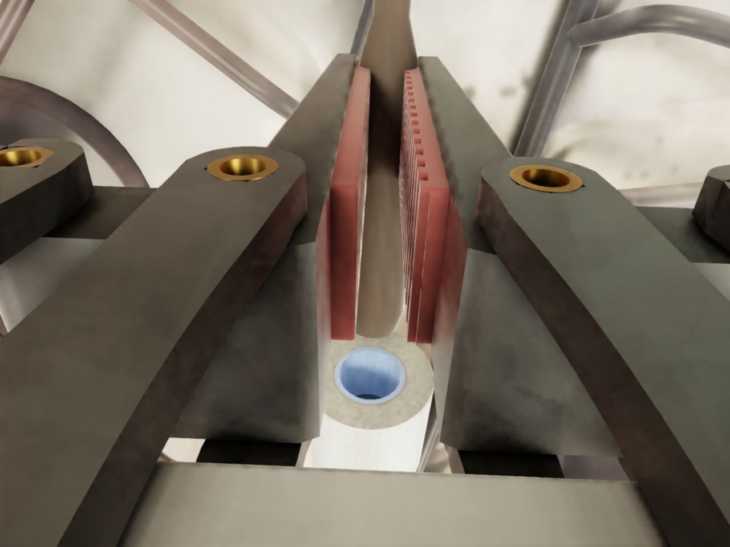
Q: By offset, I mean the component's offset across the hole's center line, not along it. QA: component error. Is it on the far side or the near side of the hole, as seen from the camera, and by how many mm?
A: Far side, 2 mm
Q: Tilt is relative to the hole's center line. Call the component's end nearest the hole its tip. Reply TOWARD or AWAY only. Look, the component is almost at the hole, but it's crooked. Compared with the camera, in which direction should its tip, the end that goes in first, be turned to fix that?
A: AWAY
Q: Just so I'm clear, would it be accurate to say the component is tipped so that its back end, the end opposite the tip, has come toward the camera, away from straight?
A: No
